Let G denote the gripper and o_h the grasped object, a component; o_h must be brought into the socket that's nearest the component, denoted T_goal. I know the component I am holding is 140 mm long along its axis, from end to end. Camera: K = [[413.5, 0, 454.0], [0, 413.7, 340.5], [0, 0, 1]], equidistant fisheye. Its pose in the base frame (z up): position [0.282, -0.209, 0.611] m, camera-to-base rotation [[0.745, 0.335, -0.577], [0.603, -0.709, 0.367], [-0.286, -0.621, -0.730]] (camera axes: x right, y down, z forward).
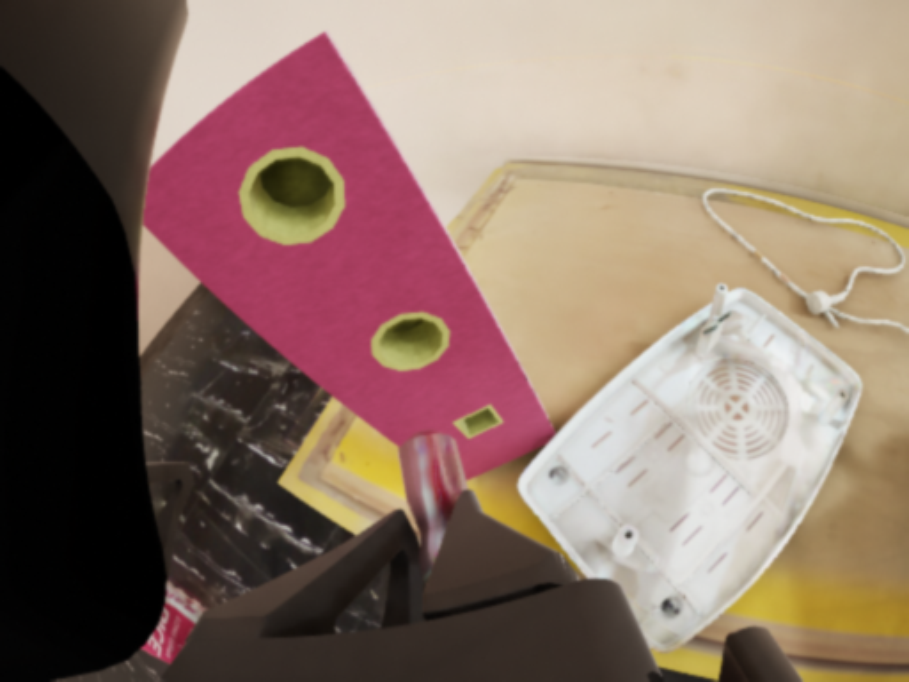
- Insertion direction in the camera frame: [-0.25, -0.69, 0.68]
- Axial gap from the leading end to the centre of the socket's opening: 0.0376 m
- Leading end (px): [424, 438]

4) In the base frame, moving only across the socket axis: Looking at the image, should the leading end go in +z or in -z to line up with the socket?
+z
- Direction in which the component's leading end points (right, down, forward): [-0.22, -0.75, 0.62]

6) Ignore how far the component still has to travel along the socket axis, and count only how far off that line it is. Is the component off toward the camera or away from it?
away

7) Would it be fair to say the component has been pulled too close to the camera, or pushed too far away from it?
pushed

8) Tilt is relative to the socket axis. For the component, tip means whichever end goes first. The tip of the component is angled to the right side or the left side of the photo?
It is angled to the right side.

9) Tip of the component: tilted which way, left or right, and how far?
2° to the right
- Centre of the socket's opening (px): [411, 343]

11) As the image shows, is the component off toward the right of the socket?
No

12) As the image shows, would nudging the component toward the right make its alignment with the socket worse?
No
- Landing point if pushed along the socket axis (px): [405, 362]
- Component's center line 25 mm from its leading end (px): [439, 503]

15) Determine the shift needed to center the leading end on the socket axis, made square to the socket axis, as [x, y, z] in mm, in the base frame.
[3.4, 4.8, 8.9]
